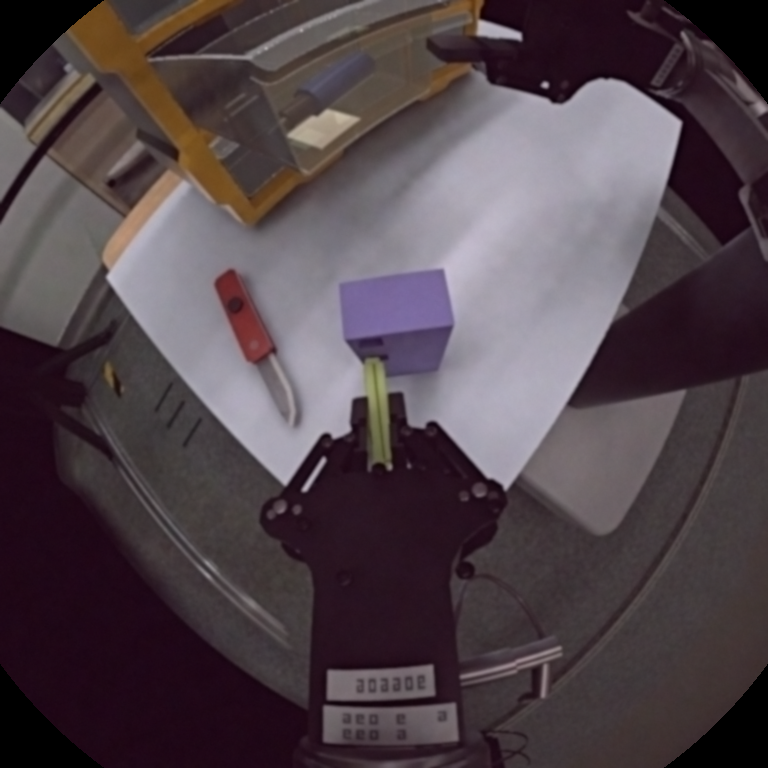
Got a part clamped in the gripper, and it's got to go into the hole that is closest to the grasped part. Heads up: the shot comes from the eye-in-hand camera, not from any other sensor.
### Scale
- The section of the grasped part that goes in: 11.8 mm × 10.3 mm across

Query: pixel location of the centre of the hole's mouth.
(377, 358)
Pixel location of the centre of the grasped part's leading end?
(371, 360)
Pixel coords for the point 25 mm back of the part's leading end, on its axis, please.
(376, 406)
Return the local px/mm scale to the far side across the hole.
0.4
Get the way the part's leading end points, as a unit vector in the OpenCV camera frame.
[-0.11, -0.97, 0.22]
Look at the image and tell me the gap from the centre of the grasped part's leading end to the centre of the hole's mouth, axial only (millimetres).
2.7
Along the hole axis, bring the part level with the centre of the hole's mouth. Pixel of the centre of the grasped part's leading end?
(371, 355)
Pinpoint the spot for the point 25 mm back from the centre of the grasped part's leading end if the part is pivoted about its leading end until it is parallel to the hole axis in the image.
(377, 407)
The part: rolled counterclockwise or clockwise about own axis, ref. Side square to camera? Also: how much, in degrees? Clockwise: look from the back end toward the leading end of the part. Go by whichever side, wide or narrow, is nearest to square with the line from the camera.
6° clockwise
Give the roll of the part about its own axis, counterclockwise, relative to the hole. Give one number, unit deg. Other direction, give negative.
-13
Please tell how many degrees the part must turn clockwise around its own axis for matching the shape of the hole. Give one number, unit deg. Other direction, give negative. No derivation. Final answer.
-13
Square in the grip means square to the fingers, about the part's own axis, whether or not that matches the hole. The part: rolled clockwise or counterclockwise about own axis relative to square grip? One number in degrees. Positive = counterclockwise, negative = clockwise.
-12
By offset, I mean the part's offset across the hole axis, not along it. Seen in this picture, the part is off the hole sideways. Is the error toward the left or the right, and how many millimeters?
Toward the left, 3.3 mm
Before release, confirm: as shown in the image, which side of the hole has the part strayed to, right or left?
Left
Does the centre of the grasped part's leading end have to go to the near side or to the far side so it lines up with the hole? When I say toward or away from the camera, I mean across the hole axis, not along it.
far side
